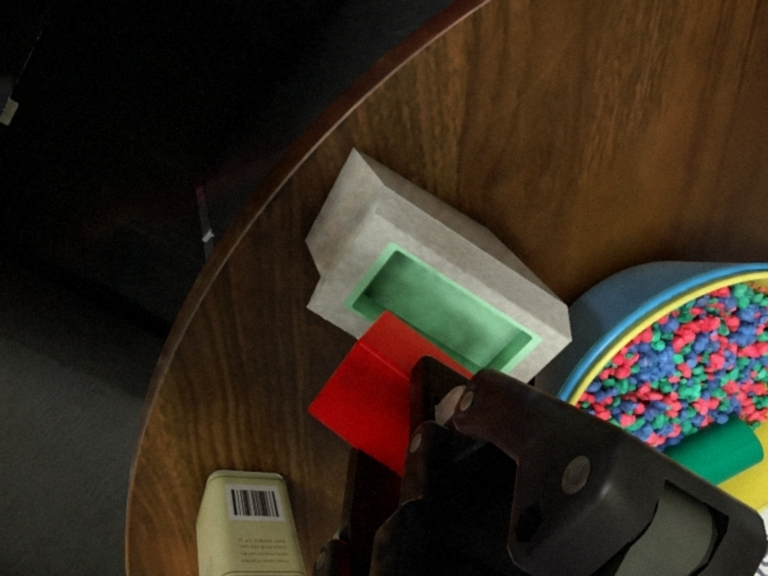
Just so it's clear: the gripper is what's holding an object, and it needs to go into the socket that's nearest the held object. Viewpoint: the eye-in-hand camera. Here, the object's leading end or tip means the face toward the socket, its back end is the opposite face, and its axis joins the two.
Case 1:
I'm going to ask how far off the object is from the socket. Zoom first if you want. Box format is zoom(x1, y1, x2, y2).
zoom(270, 226, 620, 576)
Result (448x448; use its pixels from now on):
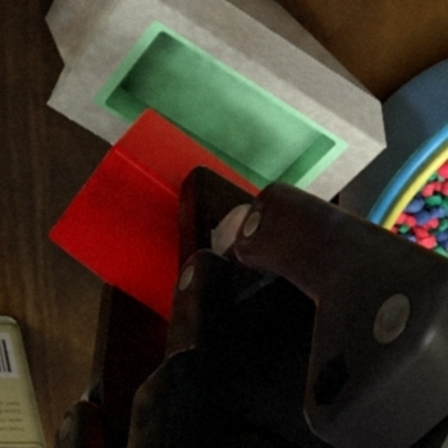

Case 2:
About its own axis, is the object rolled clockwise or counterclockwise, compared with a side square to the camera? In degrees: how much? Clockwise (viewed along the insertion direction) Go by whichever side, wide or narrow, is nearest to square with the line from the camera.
clockwise, 12°

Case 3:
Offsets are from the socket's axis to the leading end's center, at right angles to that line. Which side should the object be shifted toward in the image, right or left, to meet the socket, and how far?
Left, 1.9 mm

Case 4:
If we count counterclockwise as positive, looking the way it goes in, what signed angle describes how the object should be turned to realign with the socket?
-2°

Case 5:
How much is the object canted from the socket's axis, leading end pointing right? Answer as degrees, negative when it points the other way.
8

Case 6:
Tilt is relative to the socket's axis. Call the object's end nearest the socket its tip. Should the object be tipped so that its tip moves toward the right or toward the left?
Its tip should move toward the left.

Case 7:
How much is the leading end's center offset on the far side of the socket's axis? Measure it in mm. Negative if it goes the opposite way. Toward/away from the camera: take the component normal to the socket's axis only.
-0.4

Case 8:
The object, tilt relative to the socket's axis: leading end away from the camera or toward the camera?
away

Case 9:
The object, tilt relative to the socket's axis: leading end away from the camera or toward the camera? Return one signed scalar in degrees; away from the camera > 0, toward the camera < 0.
15
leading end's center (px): (212, 219)
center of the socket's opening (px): (219, 122)
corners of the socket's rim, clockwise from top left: (160, 29), (337, 142), (272, 207), (103, 103)
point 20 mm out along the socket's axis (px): (213, 164)
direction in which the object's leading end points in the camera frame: [0.27, -0.26, 0.93]
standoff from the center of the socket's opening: 43.1 mm
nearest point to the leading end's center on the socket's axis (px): (205, 220)
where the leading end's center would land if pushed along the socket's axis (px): (225, 122)
